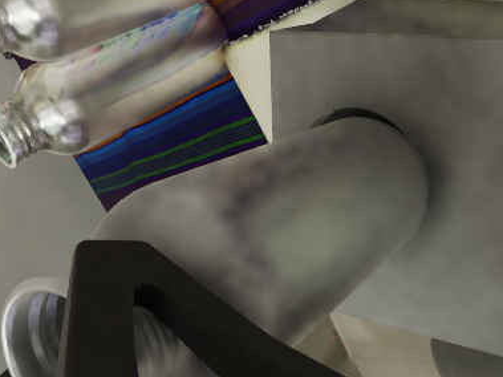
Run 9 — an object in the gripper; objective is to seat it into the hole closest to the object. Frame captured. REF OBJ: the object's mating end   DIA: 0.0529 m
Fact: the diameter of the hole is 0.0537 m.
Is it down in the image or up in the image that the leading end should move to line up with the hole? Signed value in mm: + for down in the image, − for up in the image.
-0.3
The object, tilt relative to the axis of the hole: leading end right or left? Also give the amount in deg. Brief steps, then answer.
Leading end at (361, 187)
50 mm back along its center line: (302, 224)
If it were straight, that would be at (294, 231)
The difference has a component of 7.9 px right
At about 2.83 px/mm, that's 7.9 / 2.83 = 2.8 mm
Its tail end leans asin(2.8 / 50) = 3° that way, so its leading end points left
=> Left, 3°
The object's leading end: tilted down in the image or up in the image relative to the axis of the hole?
Down
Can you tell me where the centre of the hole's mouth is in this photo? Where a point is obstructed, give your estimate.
(354, 177)
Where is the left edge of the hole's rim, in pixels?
(295, 166)
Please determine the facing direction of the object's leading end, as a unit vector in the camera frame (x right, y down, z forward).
[0.48, -0.34, 0.81]
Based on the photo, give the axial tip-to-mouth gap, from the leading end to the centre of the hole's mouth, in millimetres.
9.0 mm
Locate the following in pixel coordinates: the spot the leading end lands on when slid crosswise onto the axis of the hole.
(344, 183)
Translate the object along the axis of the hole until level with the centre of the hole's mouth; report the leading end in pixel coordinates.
(370, 180)
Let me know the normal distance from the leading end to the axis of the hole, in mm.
6.8 mm
